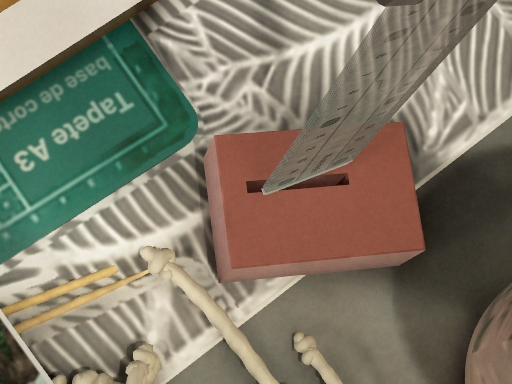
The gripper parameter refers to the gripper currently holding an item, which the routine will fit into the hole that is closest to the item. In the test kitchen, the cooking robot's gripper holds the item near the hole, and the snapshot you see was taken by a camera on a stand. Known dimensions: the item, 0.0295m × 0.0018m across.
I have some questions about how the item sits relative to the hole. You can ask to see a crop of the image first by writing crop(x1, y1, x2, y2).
crop(200, 10, 450, 260)
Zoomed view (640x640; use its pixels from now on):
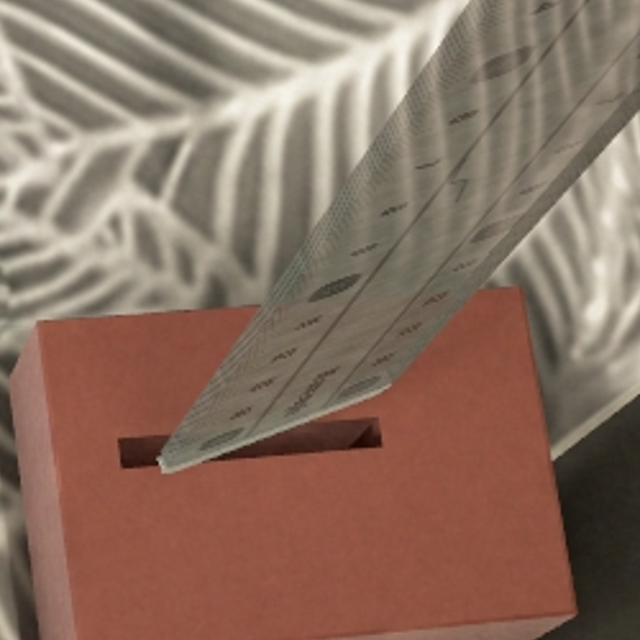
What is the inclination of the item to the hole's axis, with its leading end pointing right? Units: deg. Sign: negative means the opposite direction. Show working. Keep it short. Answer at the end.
Leading end at (270, 427)
50 mm back along its center line: (386, 282)
If it were straight, that would be at (385, 294)
The difference has a component of 1.8 px right
At about 9.93 px/mm, that's 1.8 / 9.93 = 0.2 mm
Its tail end leans asin(0.2 / 50) = 0° that way
=> 0
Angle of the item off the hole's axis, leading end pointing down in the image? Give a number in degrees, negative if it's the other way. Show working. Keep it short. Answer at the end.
Leading end at (270, 427)
50 mm back along its center line: (386, 282)
If it were straight, that would be at (385, 294)
The difference has a component of 12.3 px up in the image
At about 9.75 px/mm, that's 12.3 / 9.75 = 1.3 mm
Its tail end leans asin(1.3 / 50) = 1° that way, so its leading end points down in the image
=> +1
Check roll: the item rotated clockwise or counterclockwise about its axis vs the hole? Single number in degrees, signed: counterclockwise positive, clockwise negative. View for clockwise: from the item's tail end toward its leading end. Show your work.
Across its leading end, its midline runs from (267, 420) to (273, 434)
Matched to the hole, that would run from (269, 420) to (271, 434)
So it's rolled about 16° counterclockwise
=> +16
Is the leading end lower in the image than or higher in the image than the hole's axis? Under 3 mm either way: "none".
none
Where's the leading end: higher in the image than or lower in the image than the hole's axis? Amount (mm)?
1.2 mm higher
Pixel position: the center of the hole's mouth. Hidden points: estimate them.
(251, 442)
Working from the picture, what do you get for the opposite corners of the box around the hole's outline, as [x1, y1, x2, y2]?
[117, 417, 382, 469]
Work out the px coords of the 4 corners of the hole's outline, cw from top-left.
(117, 438), (378, 417), (382, 447), (121, 469)
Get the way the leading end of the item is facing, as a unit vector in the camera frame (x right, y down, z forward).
[-0.18, 0.27, 0.95]
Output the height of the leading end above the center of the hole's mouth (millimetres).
2.7
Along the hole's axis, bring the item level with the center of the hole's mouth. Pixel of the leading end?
(265, 433)
